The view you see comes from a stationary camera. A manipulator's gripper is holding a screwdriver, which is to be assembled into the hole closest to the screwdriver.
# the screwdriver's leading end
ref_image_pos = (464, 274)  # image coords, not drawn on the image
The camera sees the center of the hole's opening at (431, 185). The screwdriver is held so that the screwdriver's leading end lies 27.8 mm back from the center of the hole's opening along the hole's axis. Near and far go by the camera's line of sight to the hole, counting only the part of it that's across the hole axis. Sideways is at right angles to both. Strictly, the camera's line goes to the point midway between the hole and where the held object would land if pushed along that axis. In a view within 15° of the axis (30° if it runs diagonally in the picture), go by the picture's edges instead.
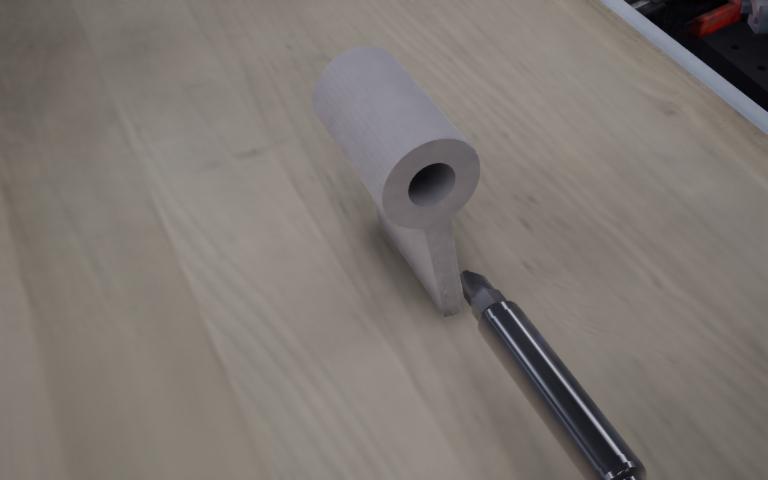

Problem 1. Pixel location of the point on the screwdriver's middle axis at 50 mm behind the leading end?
(589, 440)
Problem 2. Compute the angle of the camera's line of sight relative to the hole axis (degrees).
45 deg
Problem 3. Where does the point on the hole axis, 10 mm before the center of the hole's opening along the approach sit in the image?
(450, 209)
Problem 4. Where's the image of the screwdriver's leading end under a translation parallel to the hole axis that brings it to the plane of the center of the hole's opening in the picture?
(411, 201)
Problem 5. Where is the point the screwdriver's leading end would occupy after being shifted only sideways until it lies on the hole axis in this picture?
(487, 256)
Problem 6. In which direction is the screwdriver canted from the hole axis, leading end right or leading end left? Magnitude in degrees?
0 deg
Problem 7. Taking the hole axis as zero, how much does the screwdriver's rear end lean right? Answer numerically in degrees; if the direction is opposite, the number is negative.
0
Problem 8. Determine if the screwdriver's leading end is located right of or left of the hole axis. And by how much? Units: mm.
Left, 6.3 mm
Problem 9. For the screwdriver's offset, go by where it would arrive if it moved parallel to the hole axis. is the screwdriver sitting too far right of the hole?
no
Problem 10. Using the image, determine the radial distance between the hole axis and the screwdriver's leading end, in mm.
6.3 mm
